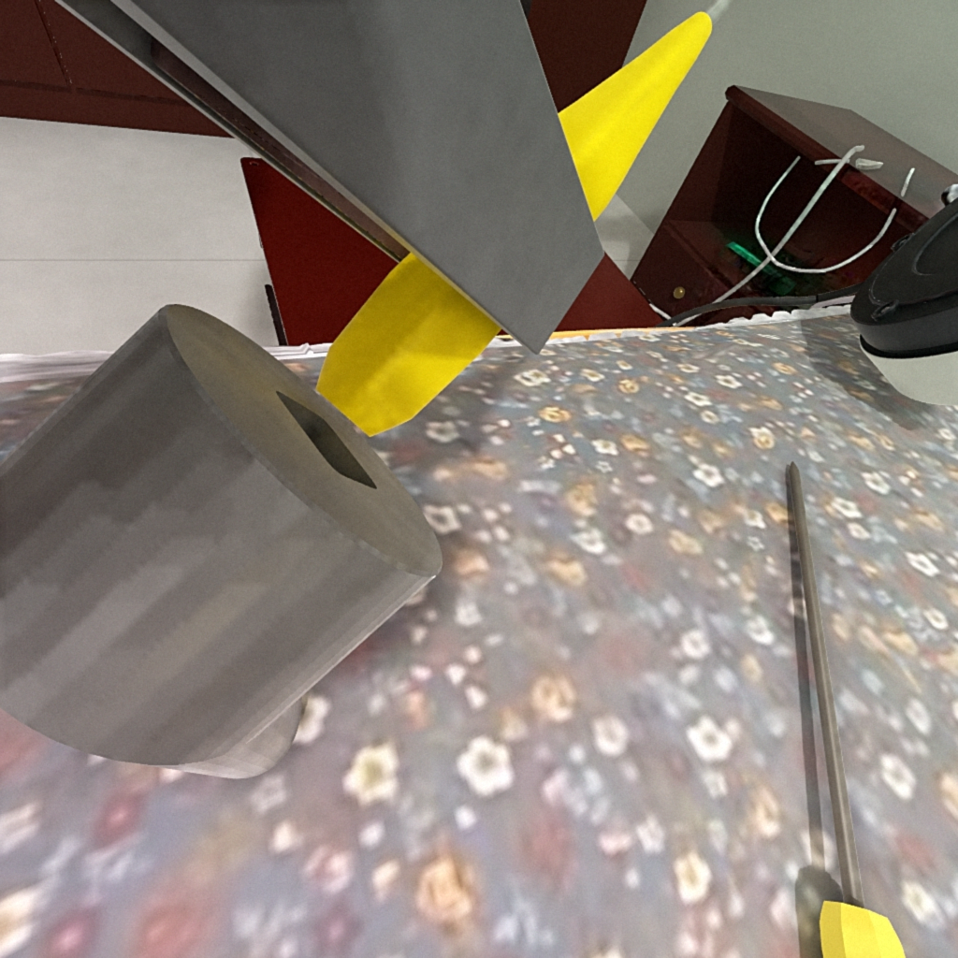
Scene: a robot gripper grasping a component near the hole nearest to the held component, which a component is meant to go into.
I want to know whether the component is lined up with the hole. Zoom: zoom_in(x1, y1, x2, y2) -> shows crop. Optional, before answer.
zoom_in(230, 210, 530, 510)
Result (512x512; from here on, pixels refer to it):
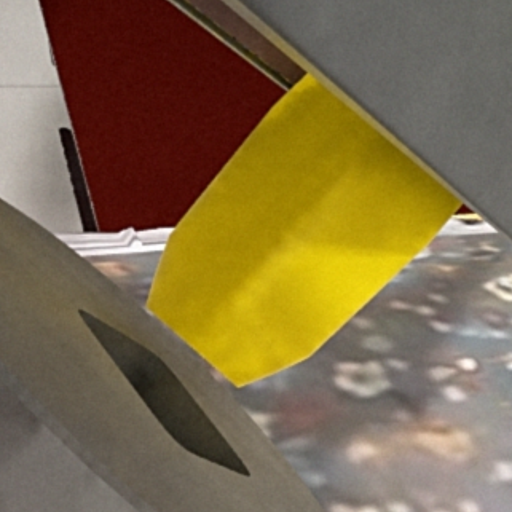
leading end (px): (191, 347)
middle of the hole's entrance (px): (168, 396)
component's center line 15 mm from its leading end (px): (291, 240)
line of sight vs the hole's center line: 78°
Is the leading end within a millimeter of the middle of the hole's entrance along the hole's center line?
no
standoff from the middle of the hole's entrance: 5 mm
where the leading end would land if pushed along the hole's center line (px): (155, 380)
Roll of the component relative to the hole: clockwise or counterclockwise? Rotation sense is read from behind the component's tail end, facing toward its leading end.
clockwise
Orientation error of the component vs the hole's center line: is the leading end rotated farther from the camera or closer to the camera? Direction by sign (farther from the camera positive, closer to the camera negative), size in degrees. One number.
-9
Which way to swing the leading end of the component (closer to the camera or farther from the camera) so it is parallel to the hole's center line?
farther
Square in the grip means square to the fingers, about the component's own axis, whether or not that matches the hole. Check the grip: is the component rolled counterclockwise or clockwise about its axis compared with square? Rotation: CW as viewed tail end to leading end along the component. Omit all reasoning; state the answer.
clockwise
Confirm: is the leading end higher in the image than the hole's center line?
yes
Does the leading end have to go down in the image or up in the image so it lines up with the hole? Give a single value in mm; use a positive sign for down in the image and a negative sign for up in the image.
2
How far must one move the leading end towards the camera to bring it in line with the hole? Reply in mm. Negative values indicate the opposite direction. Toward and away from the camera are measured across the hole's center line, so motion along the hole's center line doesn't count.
1
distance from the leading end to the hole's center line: 2 mm
